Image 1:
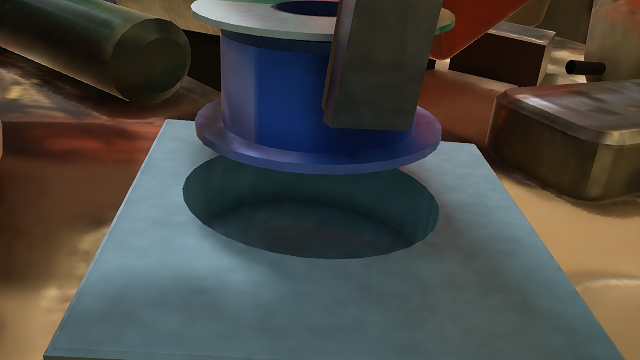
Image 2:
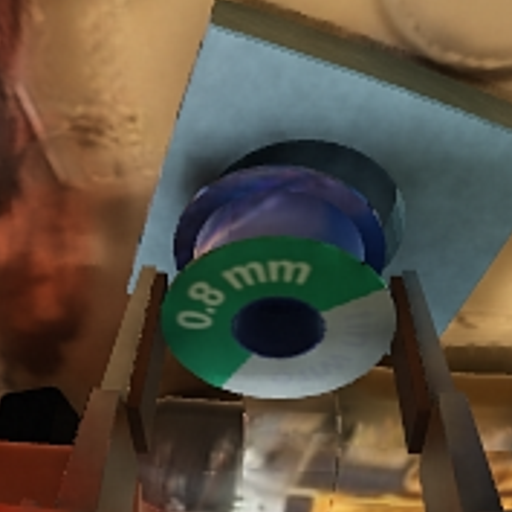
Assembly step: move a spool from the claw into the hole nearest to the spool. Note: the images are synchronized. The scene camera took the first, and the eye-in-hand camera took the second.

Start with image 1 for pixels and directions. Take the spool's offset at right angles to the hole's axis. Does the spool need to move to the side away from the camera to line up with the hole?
No

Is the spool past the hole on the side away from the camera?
Yes

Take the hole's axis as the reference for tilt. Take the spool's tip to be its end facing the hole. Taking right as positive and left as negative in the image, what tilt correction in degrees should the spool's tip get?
-3°

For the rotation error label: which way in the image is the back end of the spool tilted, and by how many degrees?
Left, 3°

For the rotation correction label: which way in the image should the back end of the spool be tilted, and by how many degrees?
Right, 3°
